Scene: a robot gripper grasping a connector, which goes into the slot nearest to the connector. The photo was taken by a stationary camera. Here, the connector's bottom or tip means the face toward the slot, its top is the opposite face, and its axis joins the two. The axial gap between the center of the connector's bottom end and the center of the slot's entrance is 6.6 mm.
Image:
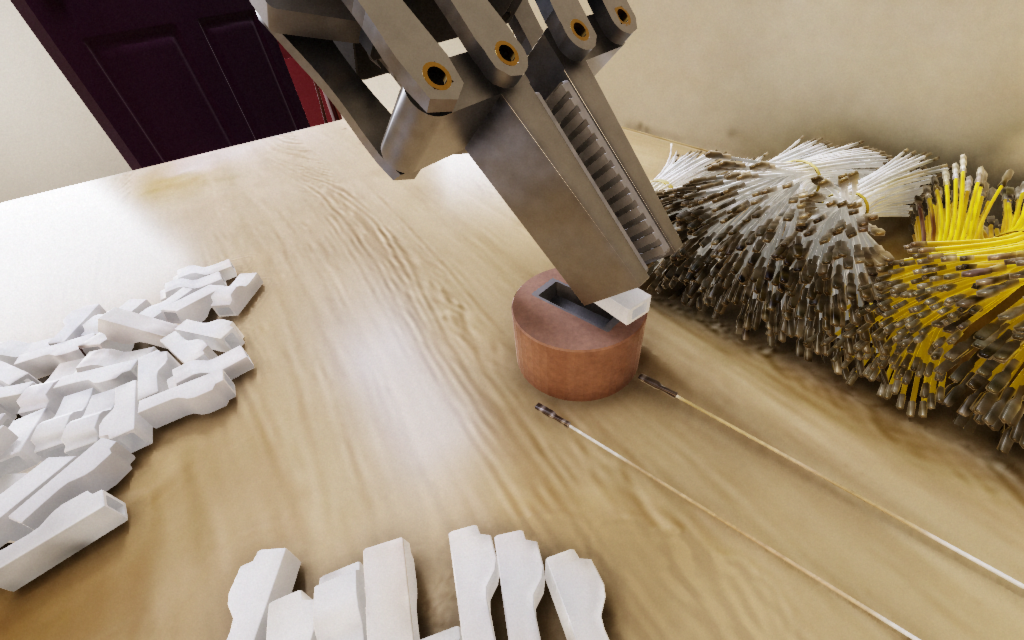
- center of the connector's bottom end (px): (606, 298)
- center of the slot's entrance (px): (577, 302)
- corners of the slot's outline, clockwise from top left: (537, 295), (556, 281), (620, 310), (603, 327)
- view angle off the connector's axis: 50°
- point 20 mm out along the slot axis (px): (579, 253)
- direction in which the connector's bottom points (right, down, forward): [0.10, 0.73, 0.68]
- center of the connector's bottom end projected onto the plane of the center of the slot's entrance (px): (605, 313)
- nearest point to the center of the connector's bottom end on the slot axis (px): (578, 287)
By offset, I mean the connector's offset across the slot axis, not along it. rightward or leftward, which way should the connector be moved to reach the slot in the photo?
leftward
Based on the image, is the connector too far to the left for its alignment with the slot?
No
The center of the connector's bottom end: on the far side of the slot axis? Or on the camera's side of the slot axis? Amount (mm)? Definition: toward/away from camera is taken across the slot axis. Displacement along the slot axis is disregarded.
5.0 mm to the camera's side
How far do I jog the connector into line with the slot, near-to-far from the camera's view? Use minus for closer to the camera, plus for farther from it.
+5.0 mm
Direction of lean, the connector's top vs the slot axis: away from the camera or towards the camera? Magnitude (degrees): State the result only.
1° towards
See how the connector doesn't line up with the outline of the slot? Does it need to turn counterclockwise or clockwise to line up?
counterclockwise
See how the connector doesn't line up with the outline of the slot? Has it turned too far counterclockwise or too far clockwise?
clockwise
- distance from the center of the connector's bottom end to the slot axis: 10.5 mm
